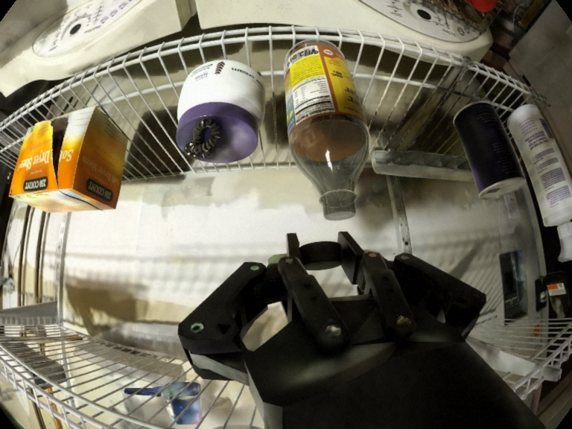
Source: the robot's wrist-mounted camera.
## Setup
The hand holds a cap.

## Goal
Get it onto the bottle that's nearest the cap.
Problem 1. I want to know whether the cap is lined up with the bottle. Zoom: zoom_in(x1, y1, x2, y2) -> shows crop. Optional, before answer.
zoom_in(250, 160, 380, 290)
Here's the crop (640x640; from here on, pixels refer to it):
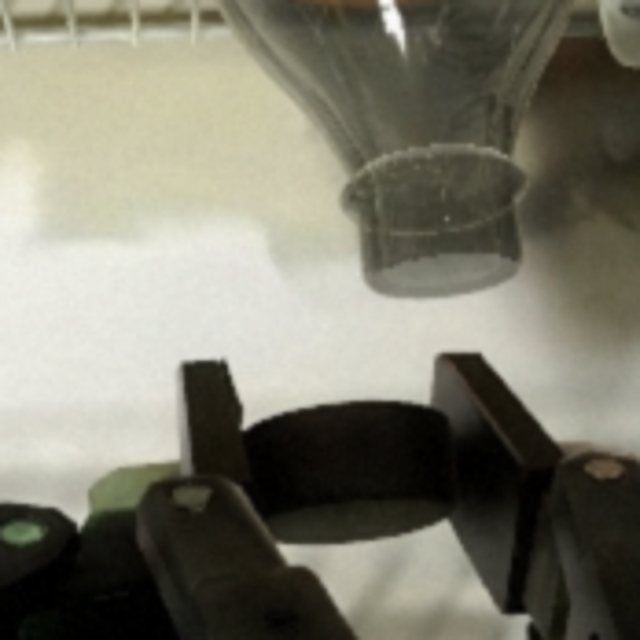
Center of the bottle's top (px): [443, 278]
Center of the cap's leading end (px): [342, 434]
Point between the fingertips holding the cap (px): [329, 417]
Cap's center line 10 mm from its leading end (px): [349, 504]
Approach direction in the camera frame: [-0.03, -0.95, 0.31]
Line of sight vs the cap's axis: 74 degrees
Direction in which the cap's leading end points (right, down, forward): [-0.05, -0.90, 0.43]
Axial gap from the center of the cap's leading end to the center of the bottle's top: 23.7 mm
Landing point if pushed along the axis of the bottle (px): [331, 272]
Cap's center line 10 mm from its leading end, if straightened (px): [347, 506]

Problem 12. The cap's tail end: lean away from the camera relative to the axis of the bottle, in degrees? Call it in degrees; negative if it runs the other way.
-7

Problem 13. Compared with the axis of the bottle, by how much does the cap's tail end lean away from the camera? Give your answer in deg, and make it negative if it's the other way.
-7

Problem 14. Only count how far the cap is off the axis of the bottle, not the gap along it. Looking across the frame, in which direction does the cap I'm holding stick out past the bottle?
To the left.

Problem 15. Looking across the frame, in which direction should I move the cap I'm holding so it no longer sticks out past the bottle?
To the right.

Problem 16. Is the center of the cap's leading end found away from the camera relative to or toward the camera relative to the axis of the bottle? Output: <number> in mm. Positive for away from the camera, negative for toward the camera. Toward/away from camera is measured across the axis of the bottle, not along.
-8.4
